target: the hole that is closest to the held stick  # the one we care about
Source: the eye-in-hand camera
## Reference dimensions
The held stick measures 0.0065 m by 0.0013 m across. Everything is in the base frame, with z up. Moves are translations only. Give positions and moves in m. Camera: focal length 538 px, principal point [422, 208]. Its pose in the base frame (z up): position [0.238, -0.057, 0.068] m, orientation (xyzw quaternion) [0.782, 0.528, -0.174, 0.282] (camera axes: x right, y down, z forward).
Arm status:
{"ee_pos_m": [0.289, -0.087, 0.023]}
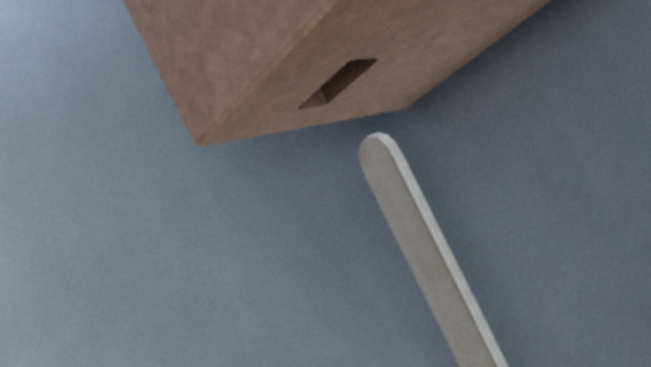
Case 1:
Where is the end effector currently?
[0.289, -0.087, 0.023]
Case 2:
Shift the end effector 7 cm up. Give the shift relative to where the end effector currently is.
[0.000, 0.000, 0.070]
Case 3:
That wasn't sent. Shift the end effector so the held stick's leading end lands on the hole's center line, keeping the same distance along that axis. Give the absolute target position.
[0.289, -0.090, 0.021]
